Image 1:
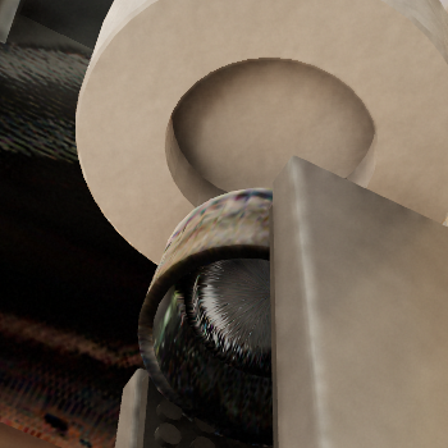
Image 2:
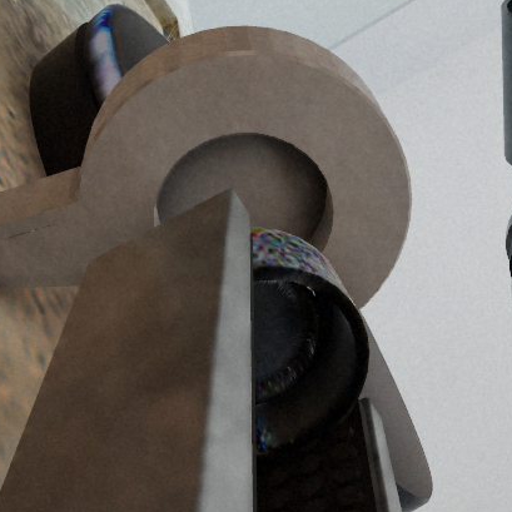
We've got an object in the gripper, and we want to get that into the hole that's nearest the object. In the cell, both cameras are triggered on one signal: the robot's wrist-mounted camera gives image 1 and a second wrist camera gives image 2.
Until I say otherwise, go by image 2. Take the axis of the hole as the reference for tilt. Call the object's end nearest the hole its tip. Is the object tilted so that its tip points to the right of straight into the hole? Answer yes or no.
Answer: no

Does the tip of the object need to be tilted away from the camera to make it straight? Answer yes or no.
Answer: no

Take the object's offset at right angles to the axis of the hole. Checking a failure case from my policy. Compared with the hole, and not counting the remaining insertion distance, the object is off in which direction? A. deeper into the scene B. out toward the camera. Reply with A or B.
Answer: A

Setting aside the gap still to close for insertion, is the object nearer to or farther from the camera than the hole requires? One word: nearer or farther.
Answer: farther

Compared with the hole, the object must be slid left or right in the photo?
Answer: Right

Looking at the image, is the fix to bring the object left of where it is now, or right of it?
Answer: The fix is to bring it right.
